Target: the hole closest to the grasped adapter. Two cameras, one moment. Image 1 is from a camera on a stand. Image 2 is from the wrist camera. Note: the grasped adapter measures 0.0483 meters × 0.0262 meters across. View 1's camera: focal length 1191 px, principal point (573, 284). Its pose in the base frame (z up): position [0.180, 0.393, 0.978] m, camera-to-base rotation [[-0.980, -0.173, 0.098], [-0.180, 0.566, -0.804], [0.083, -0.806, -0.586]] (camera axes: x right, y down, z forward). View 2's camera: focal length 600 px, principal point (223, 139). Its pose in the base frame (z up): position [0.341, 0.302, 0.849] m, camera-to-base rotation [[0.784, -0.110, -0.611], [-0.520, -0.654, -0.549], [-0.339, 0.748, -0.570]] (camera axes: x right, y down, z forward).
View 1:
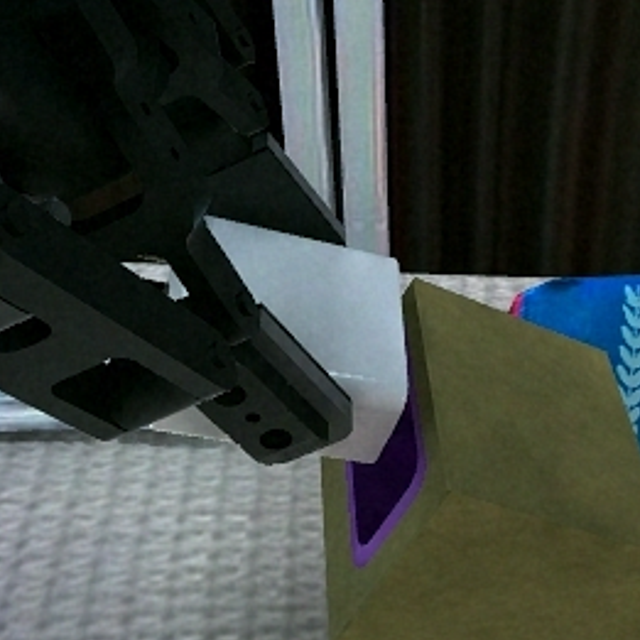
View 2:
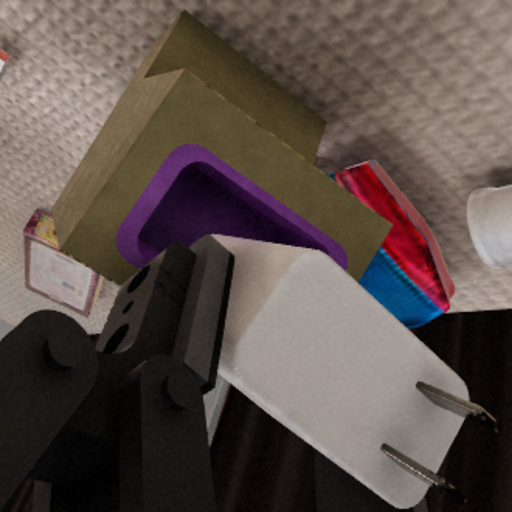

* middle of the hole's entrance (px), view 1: (380, 435)
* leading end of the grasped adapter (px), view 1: (384, 357)
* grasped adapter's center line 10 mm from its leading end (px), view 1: (343, 349)
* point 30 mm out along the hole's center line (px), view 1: (260, 398)
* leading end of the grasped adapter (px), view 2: (246, 326)
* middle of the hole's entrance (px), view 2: (239, 252)
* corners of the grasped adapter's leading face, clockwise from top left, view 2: (208, 224), (337, 338), (283, 425), (142, 312)
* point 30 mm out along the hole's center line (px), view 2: (285, 285)
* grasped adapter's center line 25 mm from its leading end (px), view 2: (295, 349)
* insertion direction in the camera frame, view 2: [-0.30, -0.05, 0.95]
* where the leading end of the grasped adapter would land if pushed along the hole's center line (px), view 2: (239, 318)
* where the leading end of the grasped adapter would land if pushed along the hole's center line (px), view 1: (405, 365)

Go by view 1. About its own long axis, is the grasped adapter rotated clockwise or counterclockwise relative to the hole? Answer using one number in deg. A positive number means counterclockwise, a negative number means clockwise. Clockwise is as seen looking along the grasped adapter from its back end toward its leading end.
-7

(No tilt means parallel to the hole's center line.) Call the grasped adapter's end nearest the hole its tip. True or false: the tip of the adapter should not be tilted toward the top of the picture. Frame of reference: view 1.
True

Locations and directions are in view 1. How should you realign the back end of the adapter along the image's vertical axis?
Tilt it up

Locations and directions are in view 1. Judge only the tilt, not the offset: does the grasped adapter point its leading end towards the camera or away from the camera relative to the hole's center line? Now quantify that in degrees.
5 deg towards

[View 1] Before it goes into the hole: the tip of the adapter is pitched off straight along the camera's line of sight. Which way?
Toward the lens

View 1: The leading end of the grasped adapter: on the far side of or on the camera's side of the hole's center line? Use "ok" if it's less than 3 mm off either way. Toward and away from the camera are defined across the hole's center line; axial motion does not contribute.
ok
